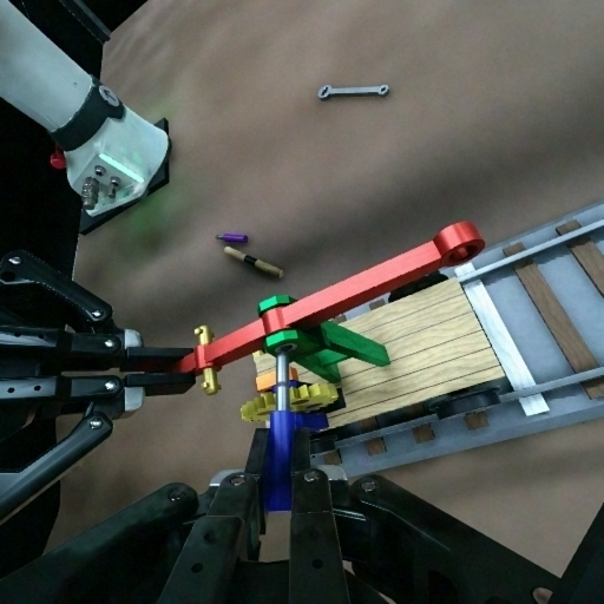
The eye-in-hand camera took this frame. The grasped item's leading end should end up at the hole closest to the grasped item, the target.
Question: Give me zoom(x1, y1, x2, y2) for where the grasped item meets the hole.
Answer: zoom(240, 300, 360, 420)
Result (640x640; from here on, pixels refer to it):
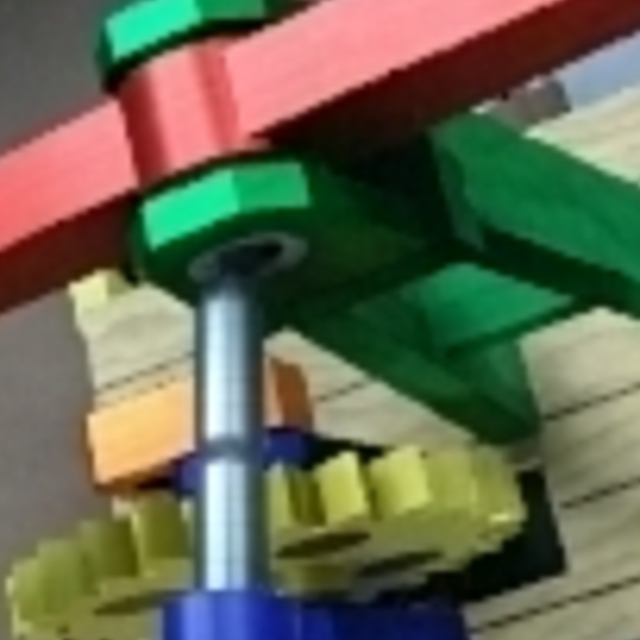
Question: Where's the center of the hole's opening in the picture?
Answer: (248, 257)
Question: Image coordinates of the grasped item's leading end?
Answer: (228, 282)
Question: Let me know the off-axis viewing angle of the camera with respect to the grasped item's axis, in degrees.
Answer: 66°
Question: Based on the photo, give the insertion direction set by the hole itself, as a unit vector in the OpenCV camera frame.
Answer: [-0.22, -0.87, 0.45]
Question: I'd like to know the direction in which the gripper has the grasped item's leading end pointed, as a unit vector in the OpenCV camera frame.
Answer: [-0.04, -0.85, 0.53]
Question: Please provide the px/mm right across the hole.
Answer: 10.2
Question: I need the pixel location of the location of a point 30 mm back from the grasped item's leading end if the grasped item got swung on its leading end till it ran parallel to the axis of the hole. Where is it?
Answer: (293, 587)
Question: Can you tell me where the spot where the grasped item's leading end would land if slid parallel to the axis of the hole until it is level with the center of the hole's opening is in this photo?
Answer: (226, 268)
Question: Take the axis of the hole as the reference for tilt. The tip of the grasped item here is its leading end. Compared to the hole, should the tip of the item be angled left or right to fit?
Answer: Left.
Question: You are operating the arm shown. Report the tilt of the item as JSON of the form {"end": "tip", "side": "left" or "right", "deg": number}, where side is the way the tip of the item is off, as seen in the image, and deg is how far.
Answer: {"end": "tip", "side": "right", "deg": 11}
